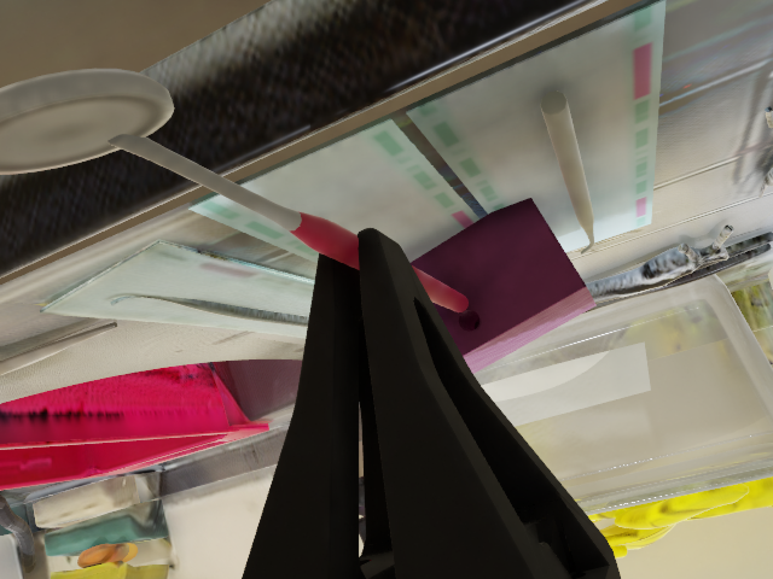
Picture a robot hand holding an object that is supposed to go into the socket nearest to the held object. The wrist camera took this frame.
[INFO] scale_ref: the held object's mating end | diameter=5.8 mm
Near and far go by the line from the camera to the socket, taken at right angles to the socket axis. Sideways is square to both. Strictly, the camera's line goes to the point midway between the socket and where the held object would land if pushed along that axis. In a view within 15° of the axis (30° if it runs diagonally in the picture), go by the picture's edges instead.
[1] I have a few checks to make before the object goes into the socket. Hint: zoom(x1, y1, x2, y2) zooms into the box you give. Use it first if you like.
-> zoom(390, 280, 520, 410)
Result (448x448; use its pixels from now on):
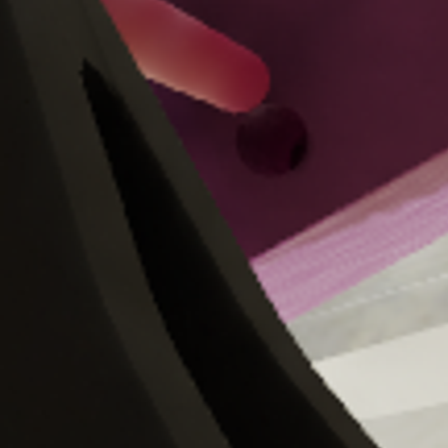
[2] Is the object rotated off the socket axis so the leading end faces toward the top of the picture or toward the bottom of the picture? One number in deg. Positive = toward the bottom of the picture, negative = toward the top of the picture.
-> 0
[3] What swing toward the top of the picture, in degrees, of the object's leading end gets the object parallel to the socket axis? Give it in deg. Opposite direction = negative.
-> 0
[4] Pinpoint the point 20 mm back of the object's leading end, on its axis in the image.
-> [170, 48]
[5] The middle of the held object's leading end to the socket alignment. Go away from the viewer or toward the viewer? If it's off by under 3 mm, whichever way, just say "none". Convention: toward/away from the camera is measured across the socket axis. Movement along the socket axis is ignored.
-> toward
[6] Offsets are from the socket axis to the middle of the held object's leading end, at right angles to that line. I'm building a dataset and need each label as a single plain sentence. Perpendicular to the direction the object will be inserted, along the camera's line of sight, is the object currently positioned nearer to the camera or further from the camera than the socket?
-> It is positioned further from the camera.
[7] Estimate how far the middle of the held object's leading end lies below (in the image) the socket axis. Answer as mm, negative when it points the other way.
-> -3
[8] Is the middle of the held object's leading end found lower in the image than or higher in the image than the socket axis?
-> higher
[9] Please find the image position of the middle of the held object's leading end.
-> [241, 82]
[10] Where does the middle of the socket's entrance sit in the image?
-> [271, 139]
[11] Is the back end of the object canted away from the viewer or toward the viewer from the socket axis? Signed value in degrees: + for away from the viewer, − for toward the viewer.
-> 1
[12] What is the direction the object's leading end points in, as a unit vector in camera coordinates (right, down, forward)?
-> [0.38, 0.15, 0.91]
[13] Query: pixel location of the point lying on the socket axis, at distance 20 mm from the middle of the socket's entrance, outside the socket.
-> [208, 111]
